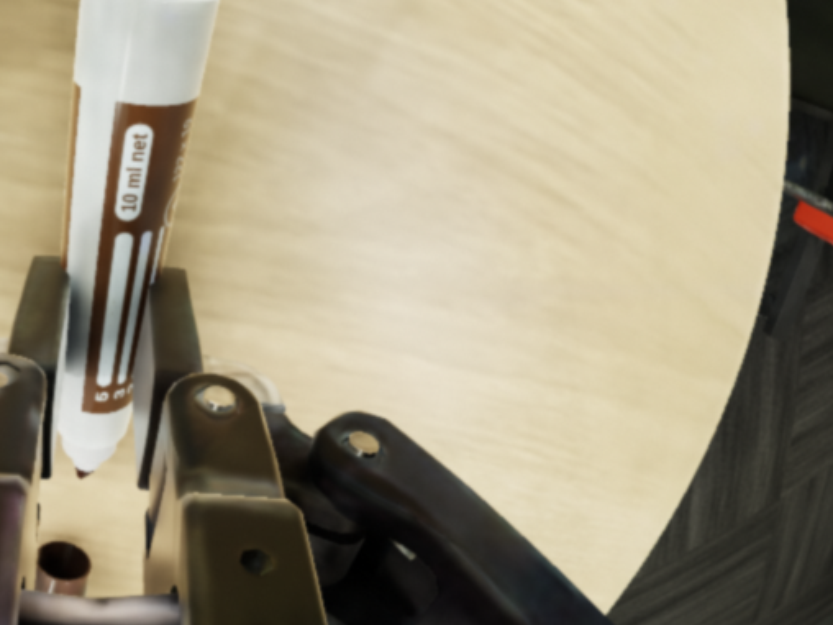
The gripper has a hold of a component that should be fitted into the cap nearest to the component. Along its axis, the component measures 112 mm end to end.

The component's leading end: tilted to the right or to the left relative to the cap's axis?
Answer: right
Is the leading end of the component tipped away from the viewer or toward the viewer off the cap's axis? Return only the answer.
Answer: away
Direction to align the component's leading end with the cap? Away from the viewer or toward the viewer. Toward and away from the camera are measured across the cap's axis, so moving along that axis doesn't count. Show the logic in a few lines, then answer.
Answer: Leading end at x=86, y=475, cap at x=63, y=560
Gap along the axis ≈ 26.4 mm
Pushed straight in, it lands at x=65, y=553
Its miss has a component of 7.8 px away from the viewer
Scale that way ≈ 2.58 px/mm
Offset = 7.8 / 2.58 = 3.0 mm
So: toward
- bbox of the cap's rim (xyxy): [37, 542, 88, 580]
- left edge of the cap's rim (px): x=37, y=553
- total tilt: 19 deg
